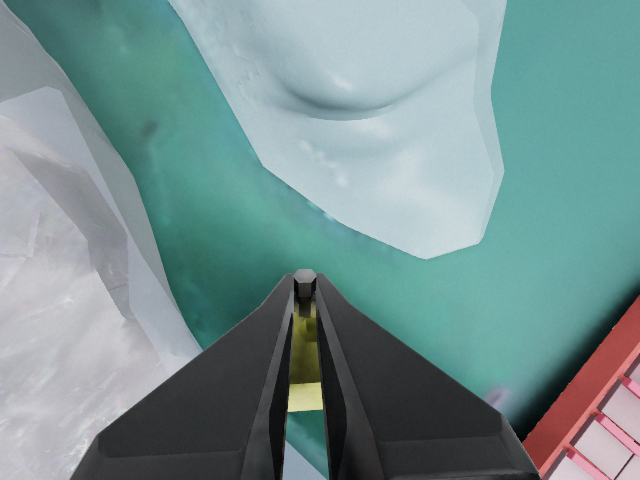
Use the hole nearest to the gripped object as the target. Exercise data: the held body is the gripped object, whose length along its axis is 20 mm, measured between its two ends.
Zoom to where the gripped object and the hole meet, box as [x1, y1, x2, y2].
[250, 260, 360, 370]
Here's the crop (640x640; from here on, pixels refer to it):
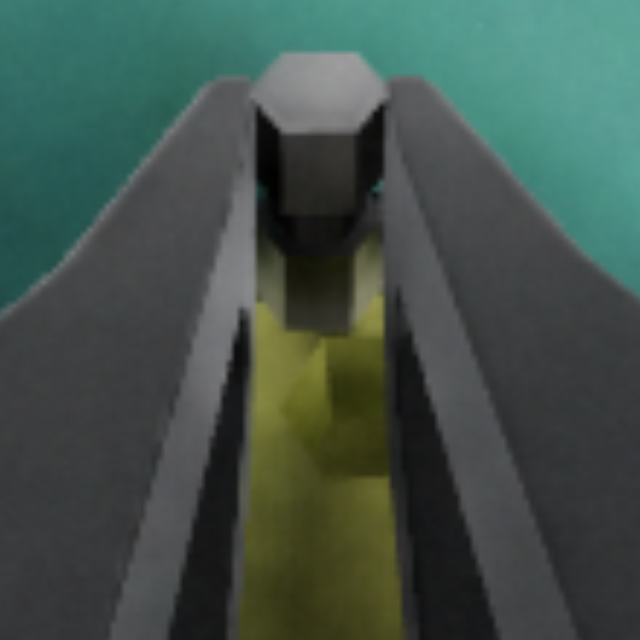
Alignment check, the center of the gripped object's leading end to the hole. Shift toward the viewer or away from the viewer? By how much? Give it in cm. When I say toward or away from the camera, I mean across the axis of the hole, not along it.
toward, 0.66 cm
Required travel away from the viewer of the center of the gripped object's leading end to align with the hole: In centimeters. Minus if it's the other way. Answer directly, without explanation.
-0.66
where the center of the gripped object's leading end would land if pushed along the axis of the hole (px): x=322, y=332
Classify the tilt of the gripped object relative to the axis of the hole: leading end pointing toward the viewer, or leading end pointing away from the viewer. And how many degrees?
toward, 8 degrees
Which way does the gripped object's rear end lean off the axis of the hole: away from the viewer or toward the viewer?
away
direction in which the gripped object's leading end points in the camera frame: [-0.04, 0.86, 0.51]
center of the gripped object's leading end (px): x=317, y=291
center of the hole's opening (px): x=367, y=403
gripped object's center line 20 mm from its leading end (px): x=319, y=83
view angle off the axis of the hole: 32 degrees
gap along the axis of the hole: 0.53 cm
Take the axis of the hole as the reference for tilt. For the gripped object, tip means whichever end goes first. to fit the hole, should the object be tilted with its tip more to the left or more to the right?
right
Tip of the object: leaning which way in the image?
Left
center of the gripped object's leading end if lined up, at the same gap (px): x=363, y=363
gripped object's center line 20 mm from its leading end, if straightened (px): x=298, y=113
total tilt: 9 degrees
